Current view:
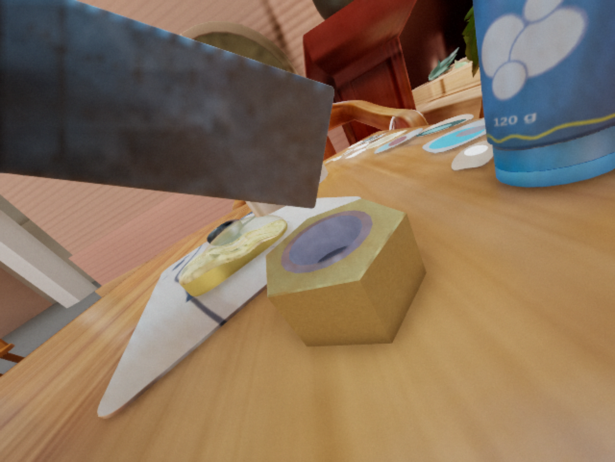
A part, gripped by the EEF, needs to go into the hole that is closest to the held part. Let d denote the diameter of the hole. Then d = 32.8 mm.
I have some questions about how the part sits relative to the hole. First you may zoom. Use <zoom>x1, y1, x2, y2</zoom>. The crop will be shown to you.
<zoom>230, 130, 430, 330</zoom>
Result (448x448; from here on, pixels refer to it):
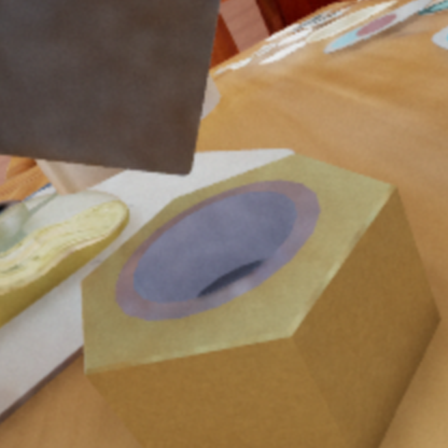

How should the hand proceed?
Move the part 2.7 mm to the right. Then slide it straight in.
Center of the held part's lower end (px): (137, 142)
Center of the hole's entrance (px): (210, 240)
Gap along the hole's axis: 22.5 mm
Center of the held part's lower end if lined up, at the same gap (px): (151, 134)
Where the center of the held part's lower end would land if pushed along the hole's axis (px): (197, 248)
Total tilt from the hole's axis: 1.9°
